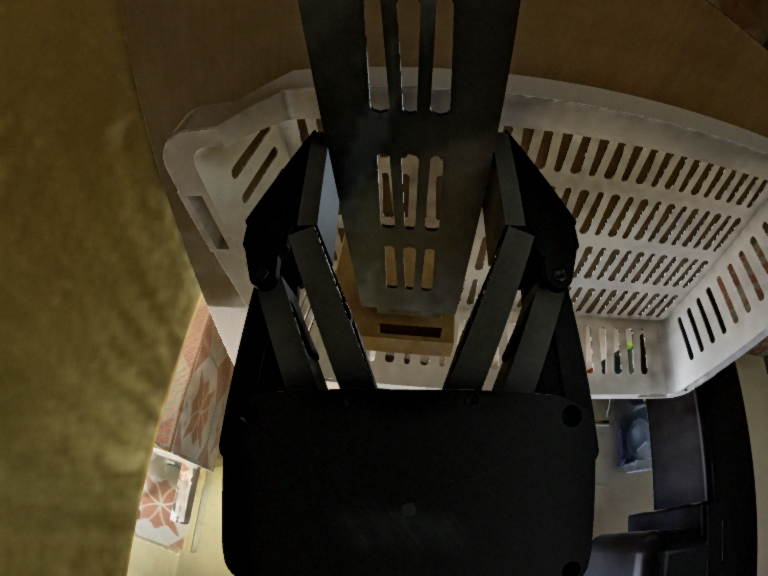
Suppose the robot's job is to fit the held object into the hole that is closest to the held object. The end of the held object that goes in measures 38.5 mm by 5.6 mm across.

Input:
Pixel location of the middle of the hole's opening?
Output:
[410, 330]

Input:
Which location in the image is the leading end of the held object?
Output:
[409, 311]

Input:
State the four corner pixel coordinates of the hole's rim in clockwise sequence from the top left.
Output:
[379, 323], [441, 328], [441, 337], [378, 332]

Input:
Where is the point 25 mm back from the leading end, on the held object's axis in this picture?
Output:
[410, 291]

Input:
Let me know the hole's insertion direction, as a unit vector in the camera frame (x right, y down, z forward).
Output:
[0.05, 0.55, 0.84]

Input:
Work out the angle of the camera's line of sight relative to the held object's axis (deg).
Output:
25

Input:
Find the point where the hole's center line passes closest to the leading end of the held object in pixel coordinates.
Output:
[410, 318]

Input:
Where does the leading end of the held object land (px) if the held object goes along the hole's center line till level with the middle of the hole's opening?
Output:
[409, 323]

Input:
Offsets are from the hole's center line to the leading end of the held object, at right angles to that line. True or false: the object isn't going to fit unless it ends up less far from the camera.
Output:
True

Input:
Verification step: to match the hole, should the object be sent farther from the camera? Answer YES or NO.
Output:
NO

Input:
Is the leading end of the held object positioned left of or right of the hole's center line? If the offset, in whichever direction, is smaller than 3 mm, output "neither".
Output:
neither

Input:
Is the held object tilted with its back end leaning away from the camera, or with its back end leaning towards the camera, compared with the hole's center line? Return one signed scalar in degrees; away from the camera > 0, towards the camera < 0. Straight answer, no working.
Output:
-5
